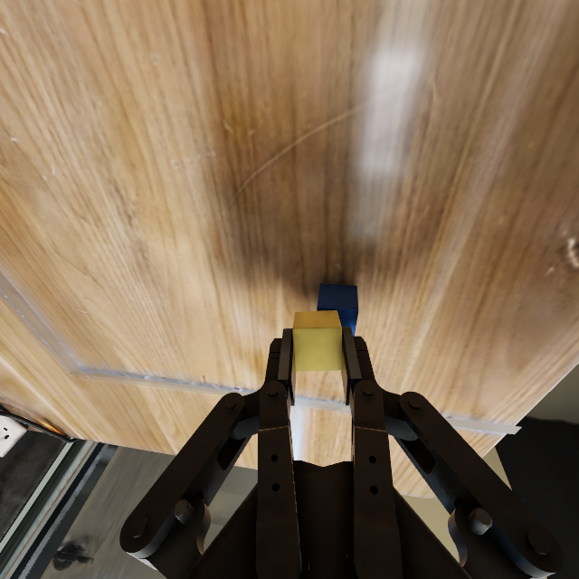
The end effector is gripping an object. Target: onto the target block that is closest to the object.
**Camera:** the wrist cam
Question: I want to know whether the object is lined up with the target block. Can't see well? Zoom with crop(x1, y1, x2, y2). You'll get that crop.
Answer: crop(250, 260, 380, 390)
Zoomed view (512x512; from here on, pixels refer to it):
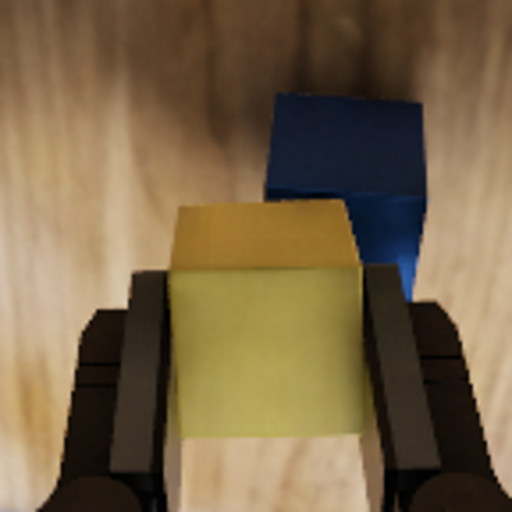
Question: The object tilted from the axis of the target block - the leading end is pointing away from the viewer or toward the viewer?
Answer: Away
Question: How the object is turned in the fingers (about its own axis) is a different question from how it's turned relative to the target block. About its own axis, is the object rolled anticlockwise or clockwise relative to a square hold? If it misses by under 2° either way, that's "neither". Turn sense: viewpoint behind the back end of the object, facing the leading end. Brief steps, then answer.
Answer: Across its leading end, its midline runs from (181, 280) to (345, 274)
Square in the fingers, that would run from (181, 279) to (345, 275)
So it's rolled about 0°
Answer: neither
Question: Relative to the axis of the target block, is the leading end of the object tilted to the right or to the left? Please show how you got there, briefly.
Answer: Leading end at (263, 277)
20 mm back along its center line: (266, 335)
If it were straight, that would be at (252, 378)
The difference has a component of 11.9 px to the right
At about 7.04 px/mm, that's 11.9 / 7.04 = 1.7 mm
Its back end leans asin(1.7 / 20) = 5° that way, so its leading end points to the left
Answer: Left
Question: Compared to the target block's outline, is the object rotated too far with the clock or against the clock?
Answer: against
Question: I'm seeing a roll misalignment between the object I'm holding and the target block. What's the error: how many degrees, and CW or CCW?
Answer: 5° CCW
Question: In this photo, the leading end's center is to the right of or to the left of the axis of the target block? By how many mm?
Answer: 11.9 mm left
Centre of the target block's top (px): (339, 251)
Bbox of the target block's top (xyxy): [258, 186, 430, 311]
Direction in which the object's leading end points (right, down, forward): [0.07, -0.27, 0.96]
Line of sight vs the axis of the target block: 45°
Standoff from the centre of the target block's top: 6.7 mm
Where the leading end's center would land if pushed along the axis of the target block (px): (266, 247)
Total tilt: 23°
